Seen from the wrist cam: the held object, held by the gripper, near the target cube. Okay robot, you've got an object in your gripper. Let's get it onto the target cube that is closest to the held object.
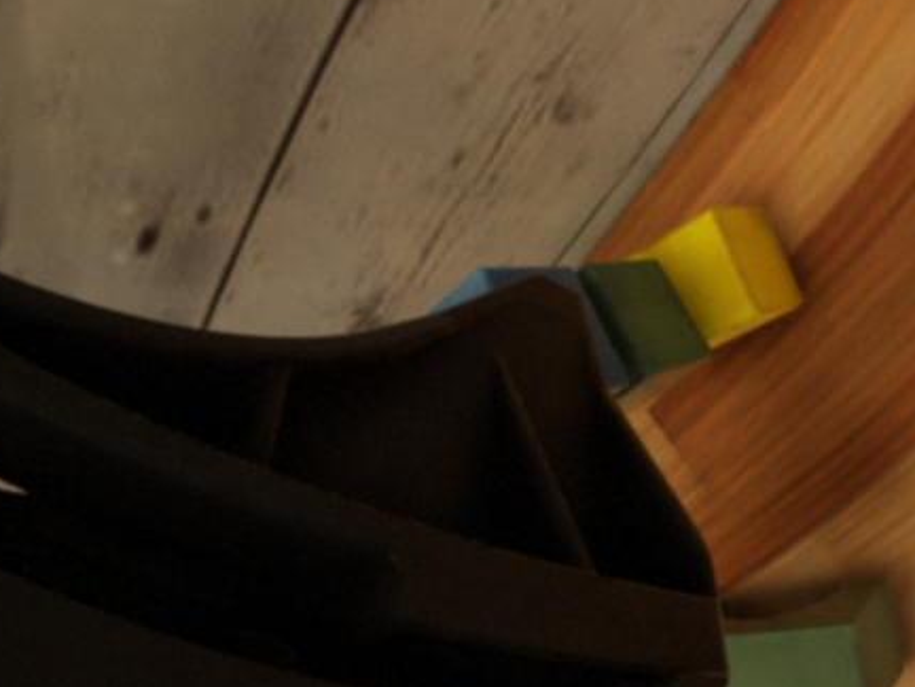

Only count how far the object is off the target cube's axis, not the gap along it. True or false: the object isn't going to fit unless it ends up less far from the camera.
True
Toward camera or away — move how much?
1.6 mm toward the camera.
